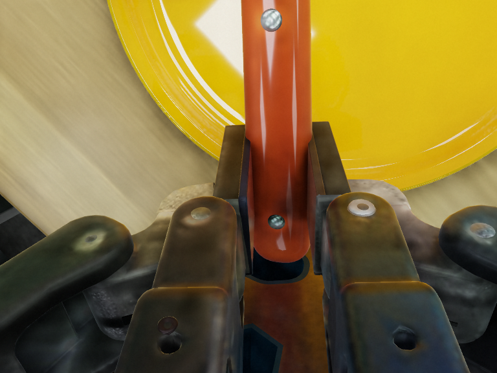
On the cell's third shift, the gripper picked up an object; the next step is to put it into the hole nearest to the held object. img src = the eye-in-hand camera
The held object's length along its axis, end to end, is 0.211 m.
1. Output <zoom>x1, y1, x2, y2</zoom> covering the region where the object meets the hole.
<zoom>140, 50, 420, 330</zoom>
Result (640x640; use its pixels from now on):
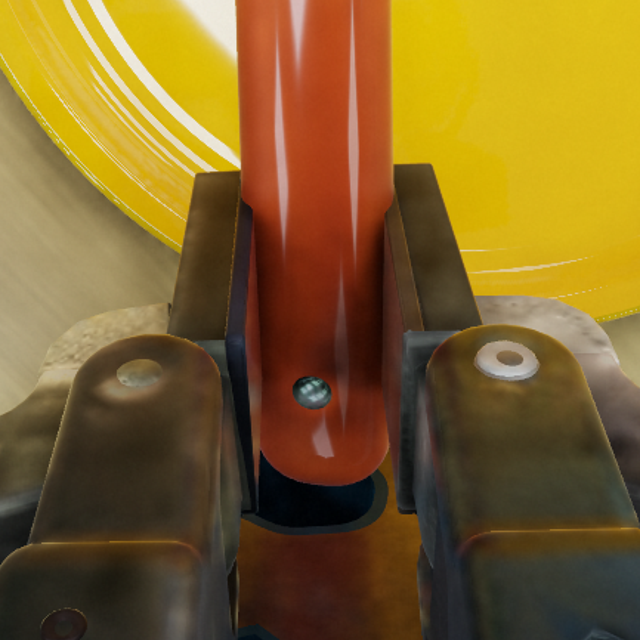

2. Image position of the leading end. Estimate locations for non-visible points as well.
(324, 474)

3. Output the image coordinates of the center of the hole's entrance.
(298, 484)

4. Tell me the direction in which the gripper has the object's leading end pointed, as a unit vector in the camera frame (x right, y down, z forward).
[0.06, 0.88, 0.47]

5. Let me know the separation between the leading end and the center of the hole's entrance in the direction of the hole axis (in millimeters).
2 mm

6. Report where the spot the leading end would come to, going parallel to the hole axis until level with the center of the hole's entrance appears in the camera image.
(324, 485)

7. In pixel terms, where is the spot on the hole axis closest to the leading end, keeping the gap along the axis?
(298, 473)

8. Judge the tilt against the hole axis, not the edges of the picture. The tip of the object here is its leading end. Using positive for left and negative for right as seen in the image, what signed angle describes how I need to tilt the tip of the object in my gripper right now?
4°

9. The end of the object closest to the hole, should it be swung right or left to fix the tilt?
It should be swung left.

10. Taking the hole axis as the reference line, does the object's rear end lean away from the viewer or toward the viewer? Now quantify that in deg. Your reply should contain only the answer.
0°
